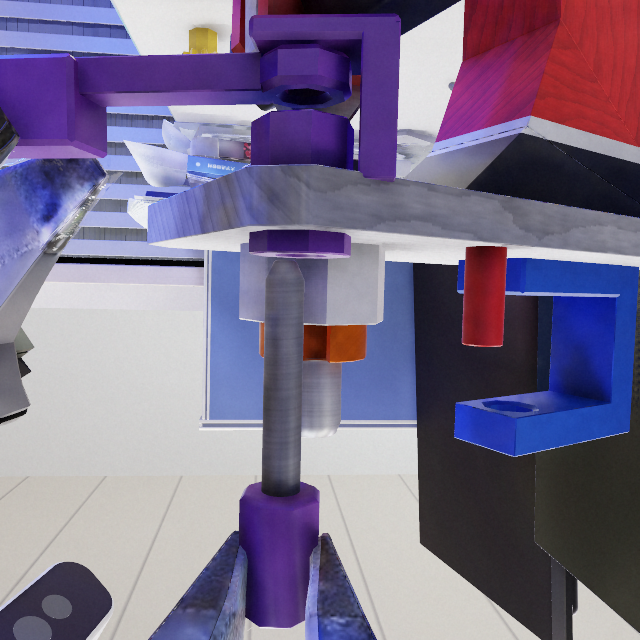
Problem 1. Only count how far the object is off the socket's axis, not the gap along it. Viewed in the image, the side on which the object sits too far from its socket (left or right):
Left
